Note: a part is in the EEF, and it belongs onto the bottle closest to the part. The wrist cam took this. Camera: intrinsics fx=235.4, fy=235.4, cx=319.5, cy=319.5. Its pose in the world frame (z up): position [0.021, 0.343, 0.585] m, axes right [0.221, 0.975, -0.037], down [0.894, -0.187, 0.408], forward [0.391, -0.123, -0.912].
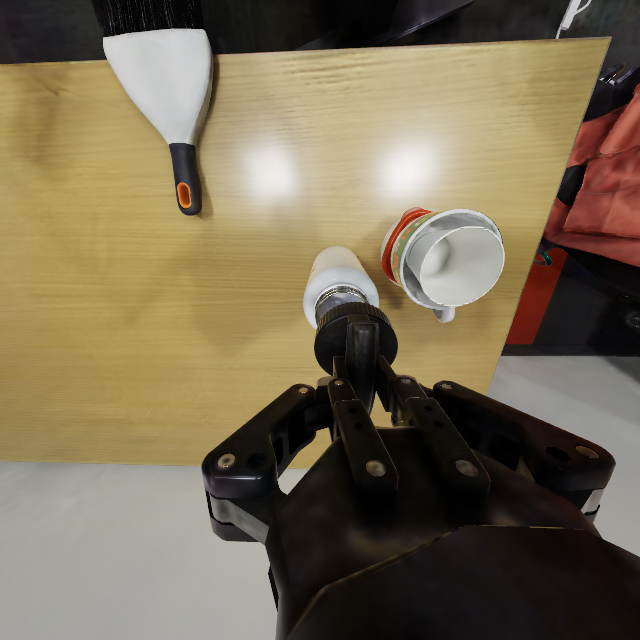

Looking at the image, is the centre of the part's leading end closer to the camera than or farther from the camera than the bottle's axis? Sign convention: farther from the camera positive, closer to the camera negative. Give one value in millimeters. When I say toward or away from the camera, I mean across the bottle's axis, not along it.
+1.5
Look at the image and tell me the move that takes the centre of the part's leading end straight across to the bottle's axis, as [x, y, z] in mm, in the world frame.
[-1.7, -7.2, 0.0]
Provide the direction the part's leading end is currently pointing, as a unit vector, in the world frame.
[-0.06, 0.03, -1.00]
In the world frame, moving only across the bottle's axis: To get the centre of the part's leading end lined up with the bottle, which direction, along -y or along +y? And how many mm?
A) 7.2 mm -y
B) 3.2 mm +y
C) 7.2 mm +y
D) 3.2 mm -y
A
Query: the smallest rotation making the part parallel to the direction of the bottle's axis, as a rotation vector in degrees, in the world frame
[-2, -4, 0]
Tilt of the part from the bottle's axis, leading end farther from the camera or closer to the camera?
Closer
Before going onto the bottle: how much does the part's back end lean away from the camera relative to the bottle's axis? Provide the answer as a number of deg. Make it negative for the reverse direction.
+4
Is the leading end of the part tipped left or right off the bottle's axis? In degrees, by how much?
1 deg right
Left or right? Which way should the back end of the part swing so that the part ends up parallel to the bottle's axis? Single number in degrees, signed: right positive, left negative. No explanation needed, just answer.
+1
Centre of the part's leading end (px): [353, 335]
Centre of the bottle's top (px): [342, 317]
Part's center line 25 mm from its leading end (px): [355, 352]
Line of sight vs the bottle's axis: 24 deg
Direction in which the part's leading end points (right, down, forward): [0.05, -0.47, 0.88]
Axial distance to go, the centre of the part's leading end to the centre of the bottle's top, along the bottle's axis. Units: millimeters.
Hard to tell at this size: roughly 26 to 52 mm. A closer look would help.
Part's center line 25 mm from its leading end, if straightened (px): [356, 350]
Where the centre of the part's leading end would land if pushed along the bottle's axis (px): [349, 318]
